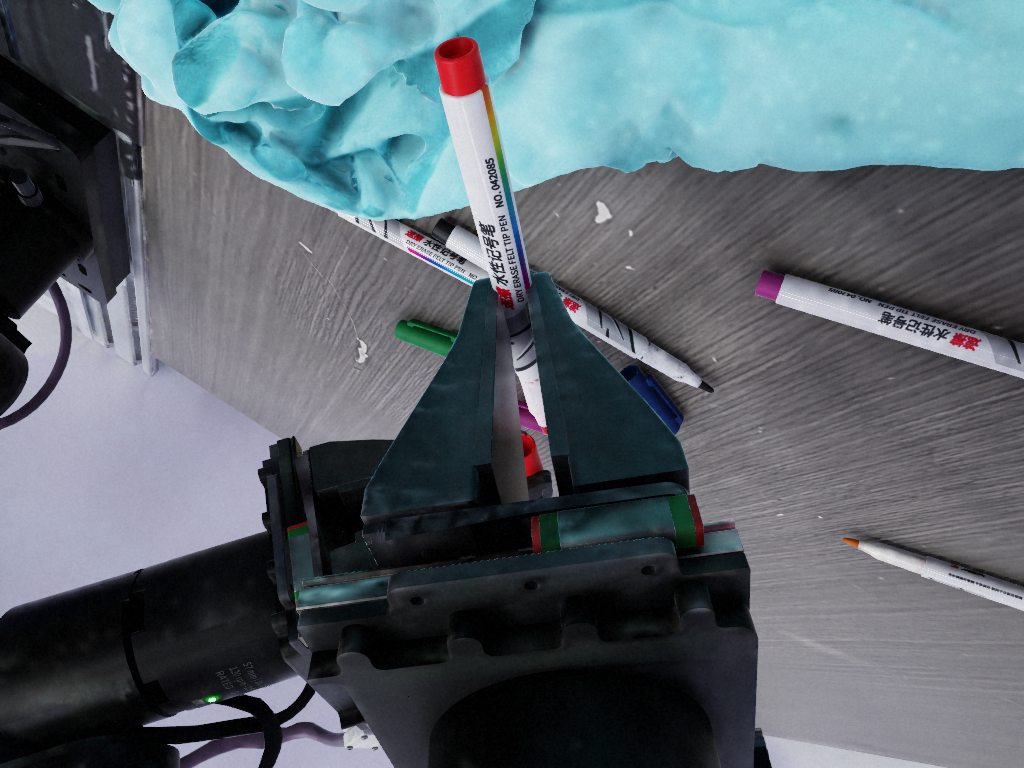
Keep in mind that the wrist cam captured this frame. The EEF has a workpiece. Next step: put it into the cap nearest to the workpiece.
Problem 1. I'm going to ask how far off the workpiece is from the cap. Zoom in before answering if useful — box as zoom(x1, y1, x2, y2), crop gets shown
zoom(460, 340, 590, 470)
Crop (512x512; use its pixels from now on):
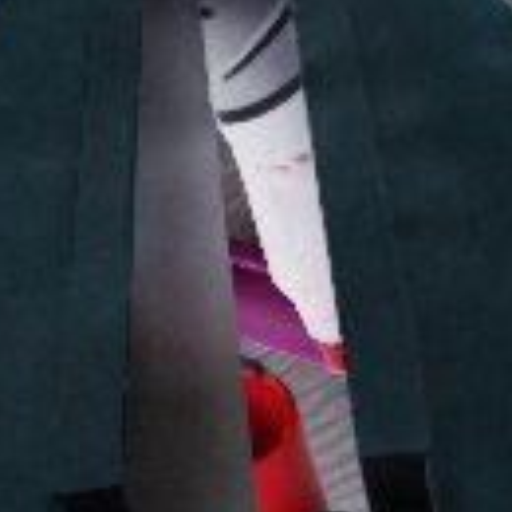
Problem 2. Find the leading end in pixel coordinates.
(344, 368)
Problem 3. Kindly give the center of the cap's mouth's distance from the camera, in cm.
25.9 cm
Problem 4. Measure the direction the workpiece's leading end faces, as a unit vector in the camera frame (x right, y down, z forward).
[0.16, 0.59, 0.79]
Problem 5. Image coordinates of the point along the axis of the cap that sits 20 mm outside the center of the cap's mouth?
(196, 287)
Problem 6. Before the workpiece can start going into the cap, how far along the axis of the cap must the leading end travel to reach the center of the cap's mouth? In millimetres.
6.1 mm
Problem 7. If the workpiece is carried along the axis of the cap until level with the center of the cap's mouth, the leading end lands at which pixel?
(353, 406)
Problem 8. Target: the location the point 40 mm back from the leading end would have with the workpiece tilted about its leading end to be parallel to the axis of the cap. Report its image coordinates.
(274, 72)
